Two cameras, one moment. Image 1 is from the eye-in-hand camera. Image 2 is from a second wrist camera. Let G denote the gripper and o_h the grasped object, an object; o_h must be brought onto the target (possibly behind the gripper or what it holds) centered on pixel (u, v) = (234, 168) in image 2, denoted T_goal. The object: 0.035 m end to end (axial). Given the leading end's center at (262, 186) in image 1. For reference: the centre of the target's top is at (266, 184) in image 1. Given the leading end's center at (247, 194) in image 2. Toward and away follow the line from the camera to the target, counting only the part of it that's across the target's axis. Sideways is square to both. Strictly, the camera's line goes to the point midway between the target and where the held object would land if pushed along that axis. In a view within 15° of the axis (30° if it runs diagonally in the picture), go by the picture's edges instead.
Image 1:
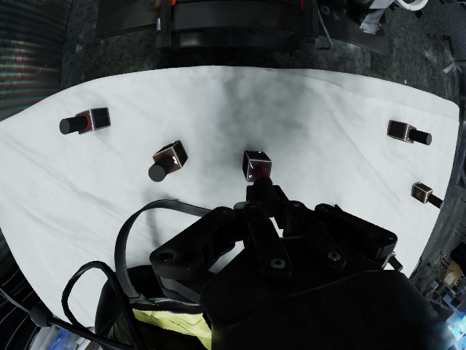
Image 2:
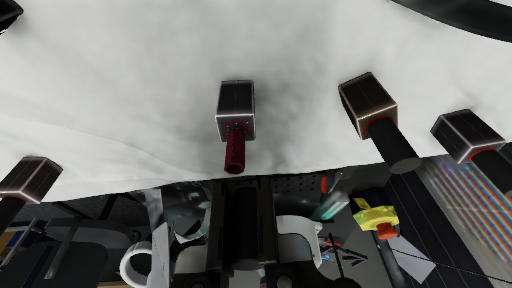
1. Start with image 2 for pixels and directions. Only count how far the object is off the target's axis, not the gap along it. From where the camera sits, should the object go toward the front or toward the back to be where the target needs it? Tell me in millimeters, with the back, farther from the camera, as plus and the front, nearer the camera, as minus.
-3 mm
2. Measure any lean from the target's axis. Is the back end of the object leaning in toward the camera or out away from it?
toward
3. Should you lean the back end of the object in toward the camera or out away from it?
away
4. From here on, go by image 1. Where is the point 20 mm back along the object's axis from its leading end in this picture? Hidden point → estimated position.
(266, 197)
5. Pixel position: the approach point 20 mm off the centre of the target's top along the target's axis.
(271, 193)
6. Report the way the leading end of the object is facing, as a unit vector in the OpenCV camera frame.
[-0.04, -0.40, 0.92]
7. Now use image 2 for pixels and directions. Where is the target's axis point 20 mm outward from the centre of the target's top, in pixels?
(233, 200)
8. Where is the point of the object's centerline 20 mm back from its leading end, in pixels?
(248, 231)
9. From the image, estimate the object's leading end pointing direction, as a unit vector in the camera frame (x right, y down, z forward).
[-0.04, -0.70, 0.71]
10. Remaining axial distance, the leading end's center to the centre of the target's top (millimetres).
15 mm
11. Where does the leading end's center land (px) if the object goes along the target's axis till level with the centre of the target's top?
(247, 171)
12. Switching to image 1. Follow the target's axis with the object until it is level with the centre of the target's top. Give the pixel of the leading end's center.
(259, 179)
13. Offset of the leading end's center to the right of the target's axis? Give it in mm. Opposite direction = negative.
-4
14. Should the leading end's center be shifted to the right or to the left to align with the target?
right
